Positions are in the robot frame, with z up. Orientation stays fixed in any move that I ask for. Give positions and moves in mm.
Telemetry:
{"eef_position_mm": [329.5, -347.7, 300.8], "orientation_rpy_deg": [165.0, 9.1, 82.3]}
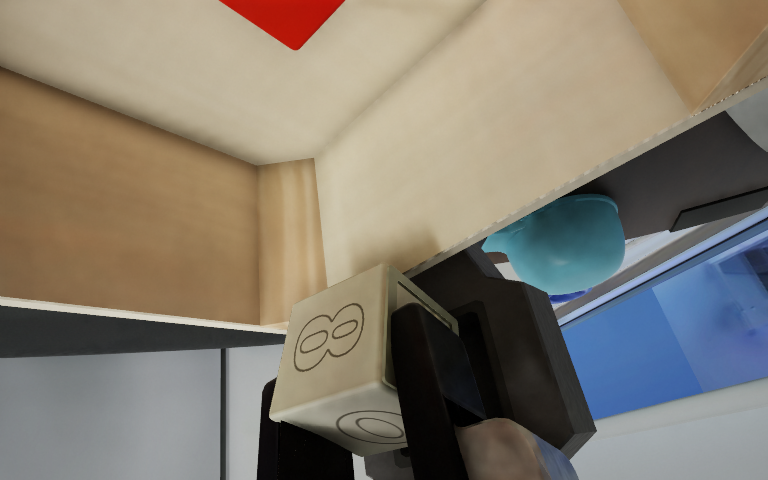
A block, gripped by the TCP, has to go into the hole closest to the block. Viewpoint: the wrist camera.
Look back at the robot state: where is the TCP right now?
[329.5, -347.7, 300.8]
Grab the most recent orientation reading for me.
[165.0, 9.1, 82.3]
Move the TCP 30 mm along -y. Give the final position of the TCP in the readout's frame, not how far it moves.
[329.5, -377.7, 300.8]
